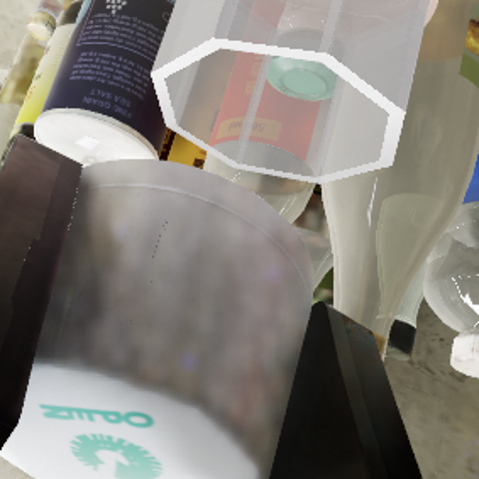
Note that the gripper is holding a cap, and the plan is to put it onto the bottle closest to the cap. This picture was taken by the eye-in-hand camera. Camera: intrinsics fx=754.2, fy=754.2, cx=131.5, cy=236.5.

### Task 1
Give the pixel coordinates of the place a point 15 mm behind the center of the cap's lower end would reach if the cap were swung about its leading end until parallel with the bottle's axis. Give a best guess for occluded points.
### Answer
(126, 392)

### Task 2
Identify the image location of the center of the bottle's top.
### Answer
(272, 119)

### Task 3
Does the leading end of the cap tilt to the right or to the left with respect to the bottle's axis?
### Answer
left

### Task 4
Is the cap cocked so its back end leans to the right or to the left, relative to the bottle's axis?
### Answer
right

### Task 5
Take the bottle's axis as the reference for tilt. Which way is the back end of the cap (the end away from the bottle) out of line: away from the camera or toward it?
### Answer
Toward it

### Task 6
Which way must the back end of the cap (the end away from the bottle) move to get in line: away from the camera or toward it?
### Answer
Away from the camera

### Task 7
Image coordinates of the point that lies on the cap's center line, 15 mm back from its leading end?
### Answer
(134, 376)

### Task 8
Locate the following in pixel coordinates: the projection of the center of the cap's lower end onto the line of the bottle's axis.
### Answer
(235, 249)

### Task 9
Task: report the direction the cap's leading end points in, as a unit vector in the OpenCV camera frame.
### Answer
[0.25, -0.73, 0.64]

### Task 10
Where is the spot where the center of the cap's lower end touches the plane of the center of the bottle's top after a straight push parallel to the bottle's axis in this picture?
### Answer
(202, 150)

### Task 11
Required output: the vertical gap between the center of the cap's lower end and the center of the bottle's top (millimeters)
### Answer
15

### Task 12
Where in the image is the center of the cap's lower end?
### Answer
(166, 265)

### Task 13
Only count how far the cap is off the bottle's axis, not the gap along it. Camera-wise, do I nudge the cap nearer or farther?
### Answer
nearer

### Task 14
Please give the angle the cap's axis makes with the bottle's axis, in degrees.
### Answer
21
